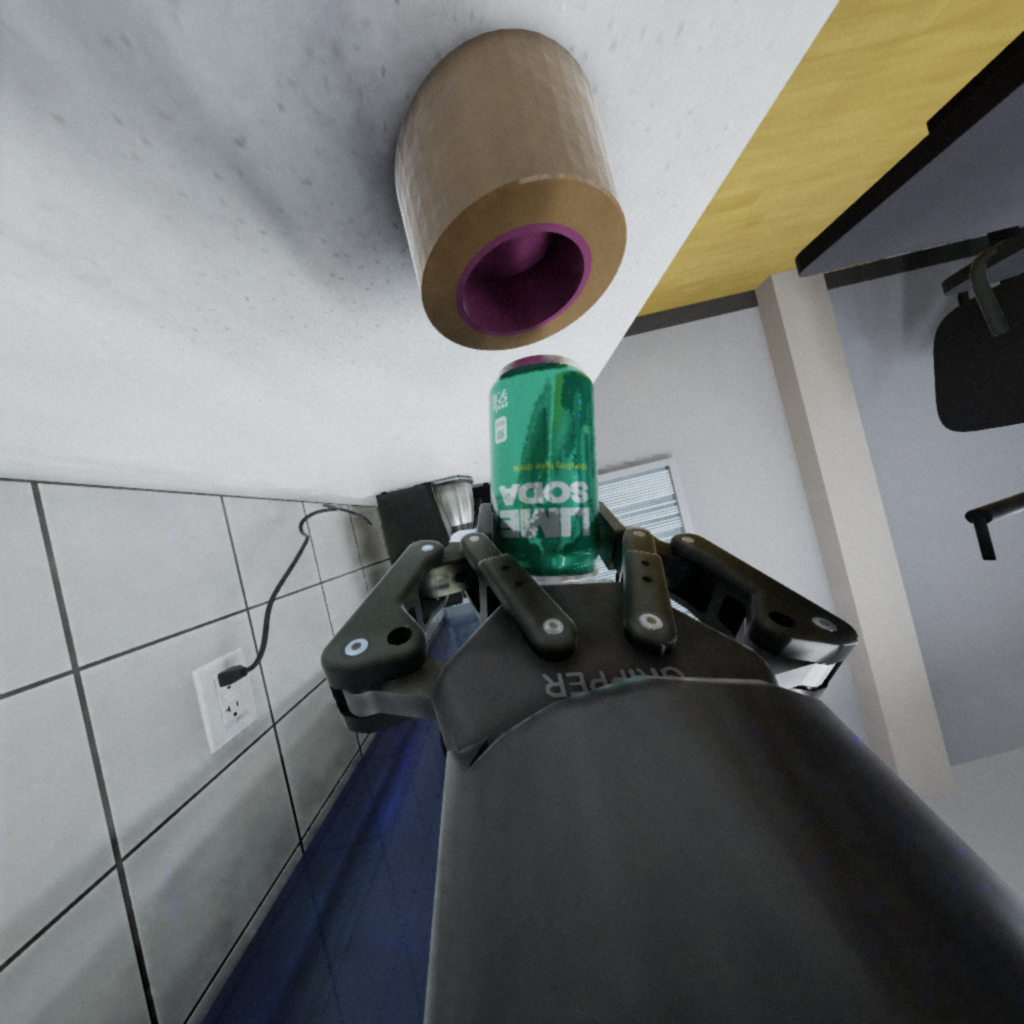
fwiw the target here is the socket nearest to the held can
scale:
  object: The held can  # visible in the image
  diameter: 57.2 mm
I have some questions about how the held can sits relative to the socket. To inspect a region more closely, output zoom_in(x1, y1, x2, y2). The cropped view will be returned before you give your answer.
zoom_in(260, 70, 870, 680)
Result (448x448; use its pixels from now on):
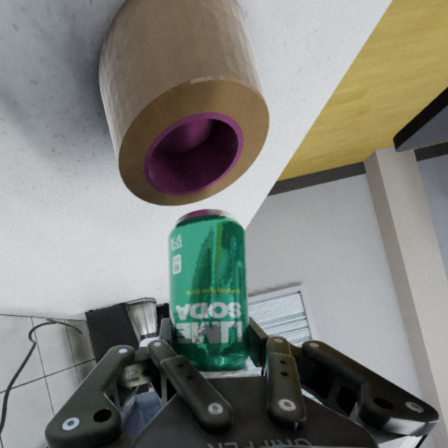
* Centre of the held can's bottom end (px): (205, 226)
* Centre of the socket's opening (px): (193, 162)
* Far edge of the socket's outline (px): (199, 188)
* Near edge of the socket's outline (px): (184, 123)
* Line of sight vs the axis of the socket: 54.4°
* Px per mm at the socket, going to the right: 1.6
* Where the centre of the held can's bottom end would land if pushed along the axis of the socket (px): (194, 184)

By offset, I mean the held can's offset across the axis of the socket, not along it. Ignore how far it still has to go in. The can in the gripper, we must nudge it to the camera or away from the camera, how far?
To the camera, 22 mm.

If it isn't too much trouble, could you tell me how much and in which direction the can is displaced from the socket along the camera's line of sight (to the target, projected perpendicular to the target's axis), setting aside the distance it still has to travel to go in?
22 mm away from the camera

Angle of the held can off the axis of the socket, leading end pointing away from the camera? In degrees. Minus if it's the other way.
3.9
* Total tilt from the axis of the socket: 11.9°
